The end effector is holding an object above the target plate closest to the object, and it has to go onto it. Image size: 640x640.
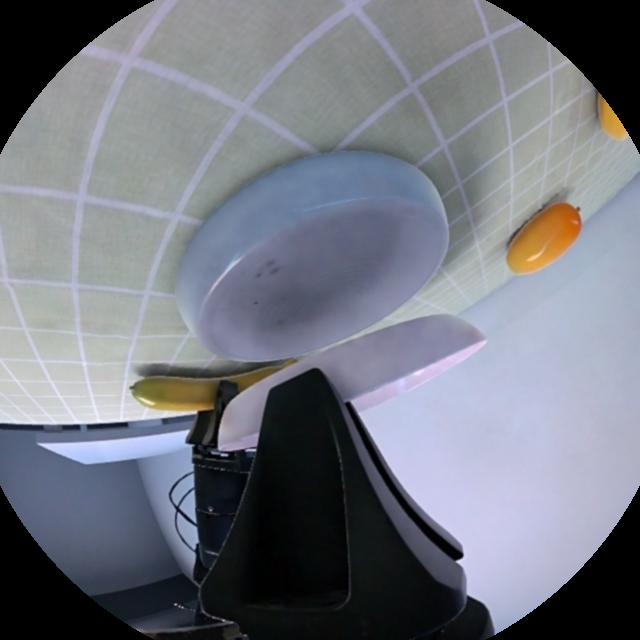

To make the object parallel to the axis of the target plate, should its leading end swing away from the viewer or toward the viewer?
toward
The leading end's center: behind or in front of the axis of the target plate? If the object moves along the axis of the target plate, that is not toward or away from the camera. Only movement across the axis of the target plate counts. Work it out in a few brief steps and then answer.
Leading end at (346, 379), target plate at (335, 308)
Gap along the axis ≈ 40.3 mm
Pushed straight on, it lands at (325, 328)
Its miss has a component of 14.0 px away from the viewer
Scale that way ≈ 0.52 px/mm
Offset = 14.0 / 0.52 = 26.9 mm
Final answer: behind
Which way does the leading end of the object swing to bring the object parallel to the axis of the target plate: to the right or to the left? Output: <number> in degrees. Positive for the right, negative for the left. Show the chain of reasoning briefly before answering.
Leading end at (346, 379)
20 mm back along its center line: (357, 405)
If it were straight, that would be at (358, 405)
The difference has a component of 0.4 px to the left
At about 1.49 px/mm, that's 0.4 / 1.49 = 0.3 mm
Its back end leans asin(0.3 / 20) = 1° that way, so its leading end points to the right
Final answer: -1
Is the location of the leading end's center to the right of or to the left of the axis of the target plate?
left
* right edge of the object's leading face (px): (450, 330)
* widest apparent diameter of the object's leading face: 250 px
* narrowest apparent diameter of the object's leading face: 52 px
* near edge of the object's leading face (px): (324, 346)
